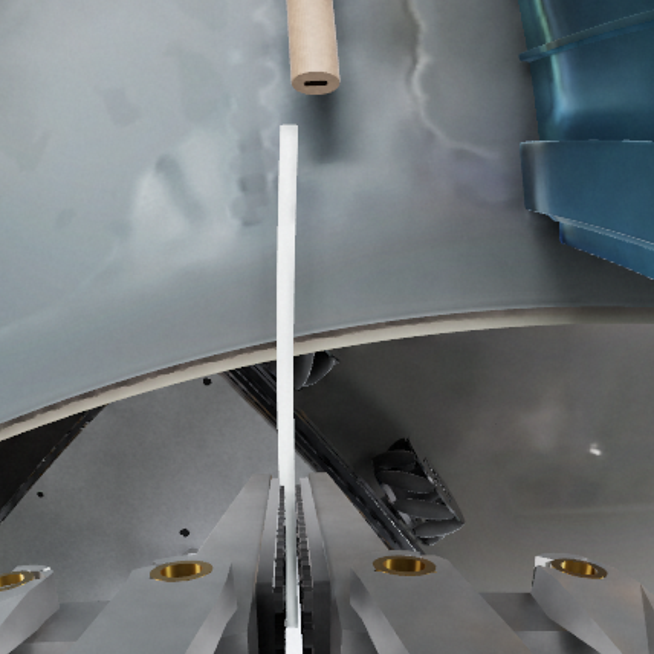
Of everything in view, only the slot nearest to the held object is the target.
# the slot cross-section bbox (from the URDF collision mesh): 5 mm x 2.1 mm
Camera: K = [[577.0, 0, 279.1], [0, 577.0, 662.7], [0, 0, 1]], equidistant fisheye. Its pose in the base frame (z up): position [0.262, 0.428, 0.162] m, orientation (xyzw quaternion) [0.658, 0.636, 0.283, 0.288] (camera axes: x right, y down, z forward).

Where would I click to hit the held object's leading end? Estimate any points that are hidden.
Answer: (289, 125)
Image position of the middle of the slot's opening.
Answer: (315, 83)
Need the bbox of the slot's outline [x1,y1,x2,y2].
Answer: [303, 80, 327, 86]
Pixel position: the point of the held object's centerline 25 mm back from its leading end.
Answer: (290, 235)
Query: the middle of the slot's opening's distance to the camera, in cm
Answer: 14.4 cm
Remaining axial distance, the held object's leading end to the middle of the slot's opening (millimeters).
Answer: 15.0 mm
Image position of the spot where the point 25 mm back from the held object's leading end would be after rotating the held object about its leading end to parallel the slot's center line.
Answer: (293, 228)
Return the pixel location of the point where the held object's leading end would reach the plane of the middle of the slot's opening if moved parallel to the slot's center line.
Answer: (286, 72)
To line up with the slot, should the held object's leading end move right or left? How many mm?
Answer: 5.9 mm right
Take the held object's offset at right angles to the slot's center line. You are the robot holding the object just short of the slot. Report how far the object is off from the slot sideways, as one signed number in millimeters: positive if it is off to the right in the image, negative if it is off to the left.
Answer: -5.9 mm
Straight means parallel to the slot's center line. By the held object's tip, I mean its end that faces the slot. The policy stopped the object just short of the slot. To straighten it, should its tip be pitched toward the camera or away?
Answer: Its tip should be pitched away from the camera.
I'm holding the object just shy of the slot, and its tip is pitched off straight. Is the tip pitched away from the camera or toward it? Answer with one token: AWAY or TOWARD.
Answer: TOWARD
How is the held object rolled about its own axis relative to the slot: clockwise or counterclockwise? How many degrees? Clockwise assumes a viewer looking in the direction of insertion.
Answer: Unclear from this view: somewhere between 27° clockwise and 8° counterclockwise. I'd look again from closer, or from another side.
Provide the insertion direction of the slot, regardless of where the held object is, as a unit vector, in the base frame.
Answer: [-0.90, 0.00, -0.43]
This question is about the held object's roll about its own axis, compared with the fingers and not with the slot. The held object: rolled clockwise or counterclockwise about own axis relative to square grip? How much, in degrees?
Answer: Unclear from this view: probably between 20° clockwise and 15° counterclockwise. I'd look again from closer, or from another side.
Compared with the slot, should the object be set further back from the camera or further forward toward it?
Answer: Further back
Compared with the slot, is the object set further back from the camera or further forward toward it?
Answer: Further forward
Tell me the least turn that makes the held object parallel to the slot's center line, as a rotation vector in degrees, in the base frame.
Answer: [-1, -16, 1]
